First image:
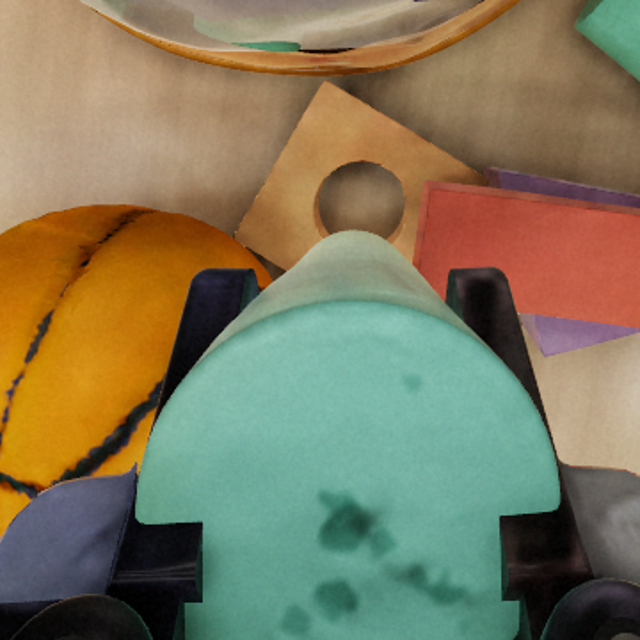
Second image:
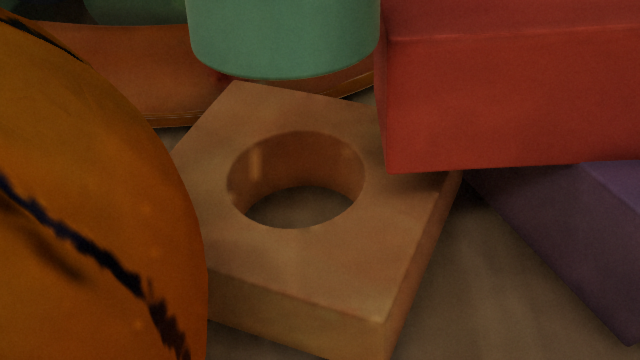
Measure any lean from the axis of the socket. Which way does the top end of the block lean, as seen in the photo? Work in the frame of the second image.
Right
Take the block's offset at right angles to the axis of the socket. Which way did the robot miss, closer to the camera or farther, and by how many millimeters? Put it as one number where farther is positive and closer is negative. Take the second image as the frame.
-18.9 mm
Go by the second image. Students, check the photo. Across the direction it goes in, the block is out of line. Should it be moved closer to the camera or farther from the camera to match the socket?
Farther
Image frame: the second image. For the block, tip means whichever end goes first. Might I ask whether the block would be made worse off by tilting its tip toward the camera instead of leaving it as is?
Yes
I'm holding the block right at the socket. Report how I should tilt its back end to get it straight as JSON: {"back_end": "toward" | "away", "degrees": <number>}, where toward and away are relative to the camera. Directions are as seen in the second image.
{"back_end": "toward", "degrees": 7}
